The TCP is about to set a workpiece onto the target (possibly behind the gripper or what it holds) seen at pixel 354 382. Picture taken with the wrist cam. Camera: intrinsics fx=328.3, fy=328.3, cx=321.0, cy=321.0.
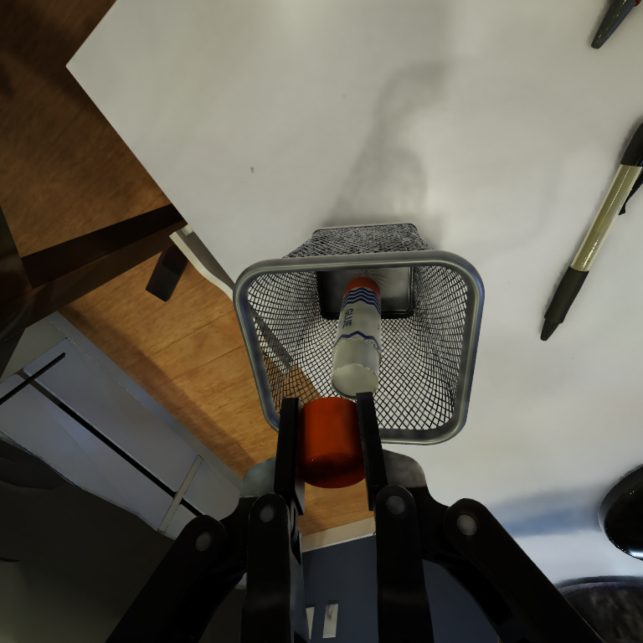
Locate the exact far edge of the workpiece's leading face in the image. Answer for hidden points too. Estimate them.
(328, 433)
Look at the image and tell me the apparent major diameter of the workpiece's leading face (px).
64
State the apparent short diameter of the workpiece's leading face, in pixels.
37
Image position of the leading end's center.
(330, 416)
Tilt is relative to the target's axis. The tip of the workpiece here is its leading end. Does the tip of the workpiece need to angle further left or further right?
Further right
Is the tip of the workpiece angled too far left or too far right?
Too far left
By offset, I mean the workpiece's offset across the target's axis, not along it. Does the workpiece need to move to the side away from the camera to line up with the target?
Yes
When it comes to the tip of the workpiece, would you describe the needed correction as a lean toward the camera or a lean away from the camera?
Away
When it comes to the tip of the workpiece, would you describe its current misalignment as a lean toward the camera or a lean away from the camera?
Toward
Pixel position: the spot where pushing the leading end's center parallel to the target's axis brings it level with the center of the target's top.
(337, 378)
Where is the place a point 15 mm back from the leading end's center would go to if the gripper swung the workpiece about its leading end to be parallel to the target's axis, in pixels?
(326, 445)
